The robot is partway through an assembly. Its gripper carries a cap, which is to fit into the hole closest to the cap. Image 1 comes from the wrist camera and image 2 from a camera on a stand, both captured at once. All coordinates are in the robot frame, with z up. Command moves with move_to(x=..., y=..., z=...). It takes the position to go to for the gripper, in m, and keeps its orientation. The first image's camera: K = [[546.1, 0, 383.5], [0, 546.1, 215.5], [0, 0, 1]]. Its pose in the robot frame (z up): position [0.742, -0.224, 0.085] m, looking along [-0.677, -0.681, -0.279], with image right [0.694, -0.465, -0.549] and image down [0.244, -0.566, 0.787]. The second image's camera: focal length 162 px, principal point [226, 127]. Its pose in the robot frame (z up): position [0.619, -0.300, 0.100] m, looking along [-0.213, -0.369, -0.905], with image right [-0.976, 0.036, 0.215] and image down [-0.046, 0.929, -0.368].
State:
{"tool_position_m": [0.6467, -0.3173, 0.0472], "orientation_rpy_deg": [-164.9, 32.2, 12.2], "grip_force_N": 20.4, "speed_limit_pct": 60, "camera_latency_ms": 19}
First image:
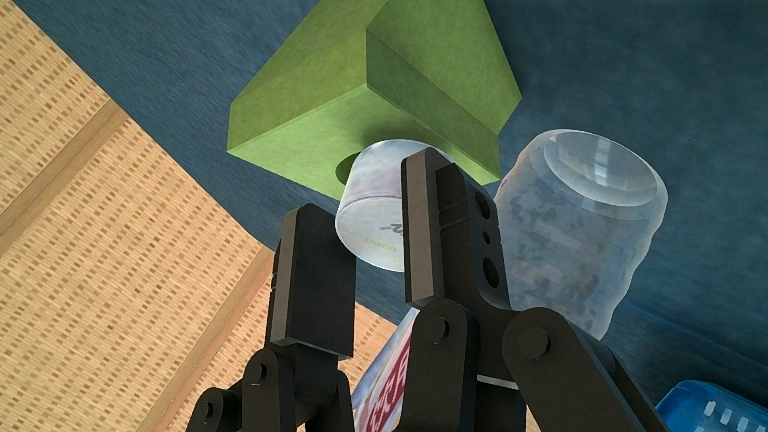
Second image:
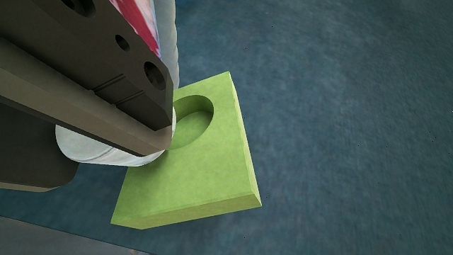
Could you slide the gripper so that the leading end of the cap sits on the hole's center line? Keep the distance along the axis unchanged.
move_to(x=0.6357, y=-0.3266, z=0.0504)
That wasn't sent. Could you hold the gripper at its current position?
move_to(x=0.6467, y=-0.3173, z=0.0472)
